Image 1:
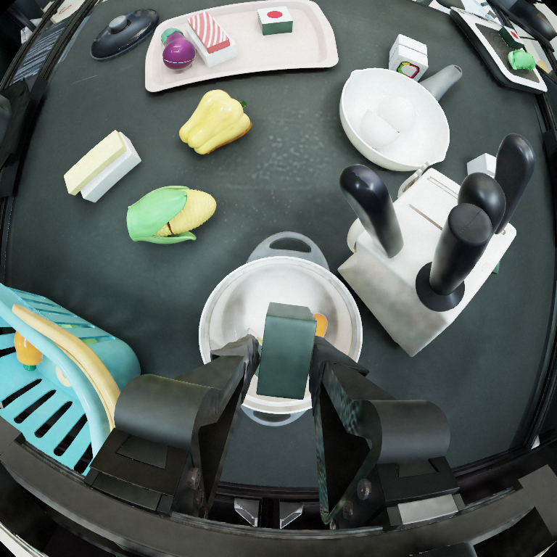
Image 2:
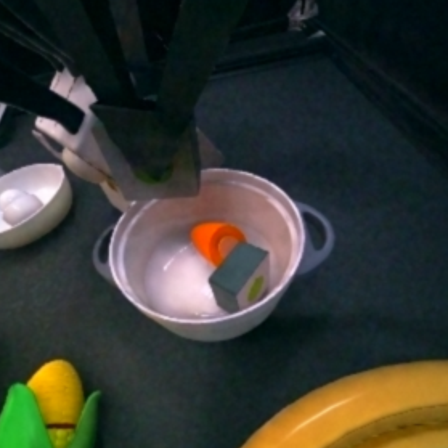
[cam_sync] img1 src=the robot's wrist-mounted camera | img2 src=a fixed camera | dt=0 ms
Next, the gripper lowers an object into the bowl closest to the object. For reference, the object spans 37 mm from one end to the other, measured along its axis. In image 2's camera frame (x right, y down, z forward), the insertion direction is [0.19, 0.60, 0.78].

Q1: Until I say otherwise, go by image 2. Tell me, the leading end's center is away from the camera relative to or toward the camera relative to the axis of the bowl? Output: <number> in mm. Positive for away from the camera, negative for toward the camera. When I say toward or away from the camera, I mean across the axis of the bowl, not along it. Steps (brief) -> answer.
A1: Image 2: leading end at x=164, y=185, bowl at x=200, y=228
Image 1: leading end at x=284, y=336, bowl at x=280, y=341
Let g be the gap along the axis, d the offset away from image 2's camera, and s the offset to the right in image 2
s ≈ -12.3 mm
In image 2 it looks 25.3 mm out along the axis: 0.67 g + 0.74 d + 0.05 s = 25.3
In image 1 it looks 2.0 mm across the axis (right is positive): 1.0 d + 0.1 s = 2.0
Solving: g = 35.1 mm, d = 3.2 mm
Answer: 3.2
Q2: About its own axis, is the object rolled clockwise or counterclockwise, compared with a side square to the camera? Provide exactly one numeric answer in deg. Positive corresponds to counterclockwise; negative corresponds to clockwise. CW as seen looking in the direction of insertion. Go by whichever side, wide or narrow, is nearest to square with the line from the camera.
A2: -18
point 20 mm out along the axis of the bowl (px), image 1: x=281, y=349
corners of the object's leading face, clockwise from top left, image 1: x=269, y=301, x=308, y=306, x=298, y=368, x=261, y=364
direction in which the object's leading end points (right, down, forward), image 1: [0.01, -0.06, 1.00]
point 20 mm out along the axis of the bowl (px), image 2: x=194, y=204
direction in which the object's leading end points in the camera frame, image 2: [0.16, 0.59, 0.79]
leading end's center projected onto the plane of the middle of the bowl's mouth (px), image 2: x=179, y=230
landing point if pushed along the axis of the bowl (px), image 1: x=282, y=323
